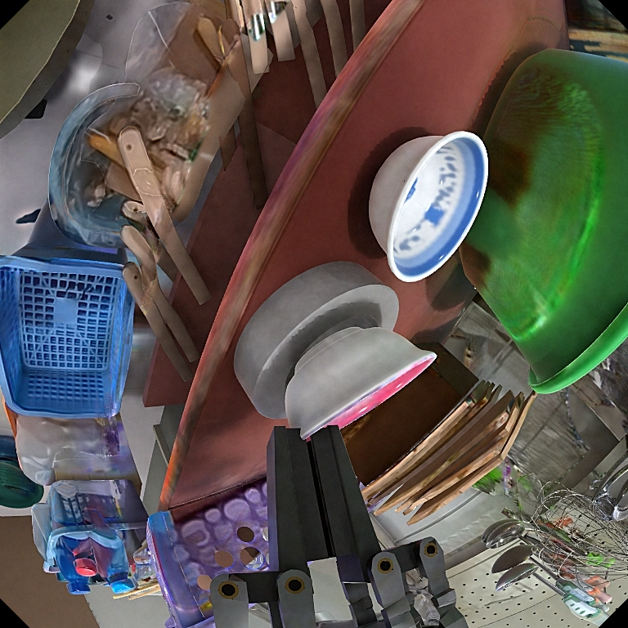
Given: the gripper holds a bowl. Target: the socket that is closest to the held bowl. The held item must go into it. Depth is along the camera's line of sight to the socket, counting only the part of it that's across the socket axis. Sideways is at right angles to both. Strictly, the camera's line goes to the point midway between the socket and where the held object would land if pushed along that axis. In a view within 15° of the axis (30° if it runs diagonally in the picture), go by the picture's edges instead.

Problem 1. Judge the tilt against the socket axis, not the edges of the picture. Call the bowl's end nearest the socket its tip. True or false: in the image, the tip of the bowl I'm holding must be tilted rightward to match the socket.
False
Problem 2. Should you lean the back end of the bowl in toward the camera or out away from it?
toward
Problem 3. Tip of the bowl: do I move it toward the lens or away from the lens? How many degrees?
Away from the lens, 9°
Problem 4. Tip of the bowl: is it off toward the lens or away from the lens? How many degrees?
Toward the lens, 9°
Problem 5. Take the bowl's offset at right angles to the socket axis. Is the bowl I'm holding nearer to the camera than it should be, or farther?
It's nearer than it should be.
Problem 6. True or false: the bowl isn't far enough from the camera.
True
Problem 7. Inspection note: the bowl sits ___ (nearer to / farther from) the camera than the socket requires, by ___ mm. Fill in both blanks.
Nearer to, 31 mm
